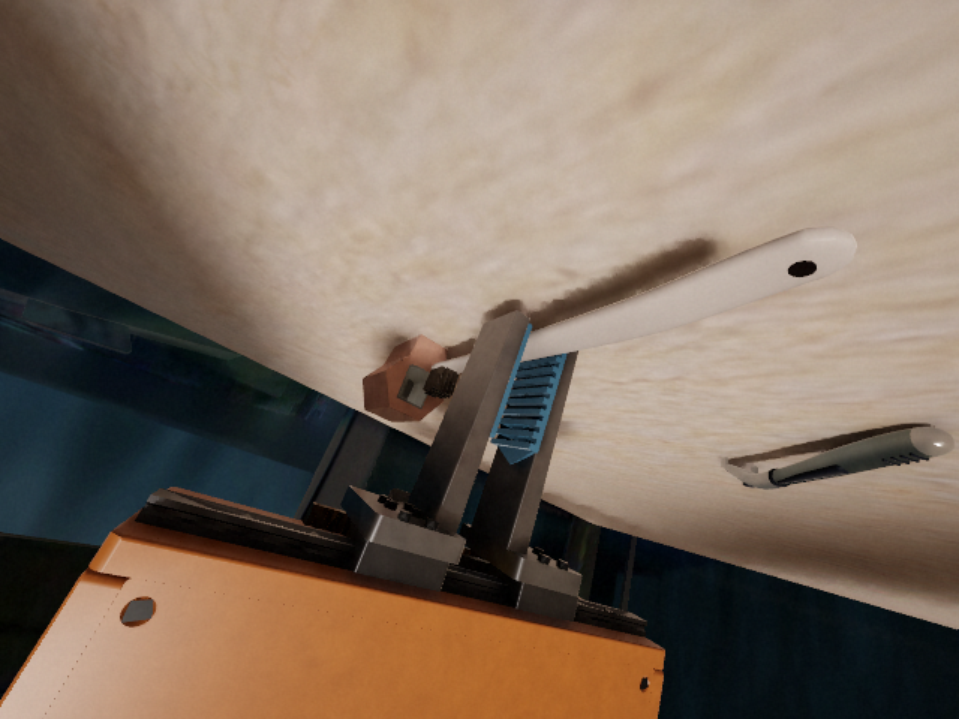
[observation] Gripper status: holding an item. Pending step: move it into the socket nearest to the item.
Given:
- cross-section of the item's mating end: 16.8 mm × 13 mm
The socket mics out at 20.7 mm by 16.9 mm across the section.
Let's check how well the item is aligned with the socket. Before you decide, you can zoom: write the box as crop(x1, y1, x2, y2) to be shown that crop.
crop(330, 300, 480, 450)
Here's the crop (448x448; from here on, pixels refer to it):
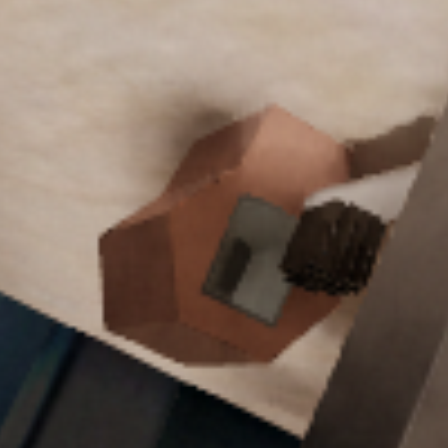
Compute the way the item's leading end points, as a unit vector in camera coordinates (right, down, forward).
[-0.51, 0.16, 0.84]
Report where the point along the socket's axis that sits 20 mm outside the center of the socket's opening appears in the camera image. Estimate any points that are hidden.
x=304, y=249
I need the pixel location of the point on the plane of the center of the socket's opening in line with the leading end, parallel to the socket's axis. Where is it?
x=266, y=257
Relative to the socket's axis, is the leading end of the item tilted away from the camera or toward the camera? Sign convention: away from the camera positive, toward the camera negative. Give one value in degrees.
3
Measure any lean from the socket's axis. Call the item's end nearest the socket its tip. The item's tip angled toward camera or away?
away
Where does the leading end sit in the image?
x=310, y=248
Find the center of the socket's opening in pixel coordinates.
x=259, y=259
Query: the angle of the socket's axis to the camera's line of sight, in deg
25°
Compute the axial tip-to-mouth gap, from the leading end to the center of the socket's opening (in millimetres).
19.7 mm
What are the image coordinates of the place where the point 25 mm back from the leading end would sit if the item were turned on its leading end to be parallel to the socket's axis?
x=378, y=233
